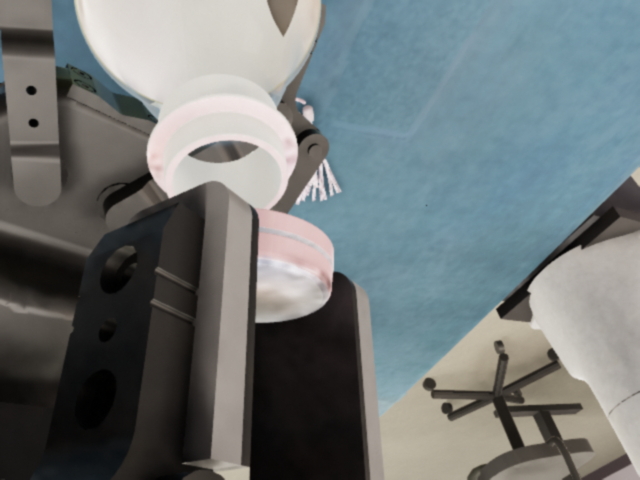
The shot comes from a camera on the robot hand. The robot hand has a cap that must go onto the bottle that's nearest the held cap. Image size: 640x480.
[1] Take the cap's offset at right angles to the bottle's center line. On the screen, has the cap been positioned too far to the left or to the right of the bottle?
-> It has been positioned too far to the right.

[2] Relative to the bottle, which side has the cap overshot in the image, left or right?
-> Right

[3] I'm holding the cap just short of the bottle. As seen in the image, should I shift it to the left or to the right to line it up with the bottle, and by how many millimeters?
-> To the left, 3 mm

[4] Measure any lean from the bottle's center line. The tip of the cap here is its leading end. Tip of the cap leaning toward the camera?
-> Yes

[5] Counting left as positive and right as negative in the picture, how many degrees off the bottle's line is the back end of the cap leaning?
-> 12°

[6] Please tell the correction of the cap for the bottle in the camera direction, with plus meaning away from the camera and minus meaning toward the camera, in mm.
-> +4 mm

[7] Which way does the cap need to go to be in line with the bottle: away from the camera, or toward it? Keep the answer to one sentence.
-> It needs to go away from the camera.
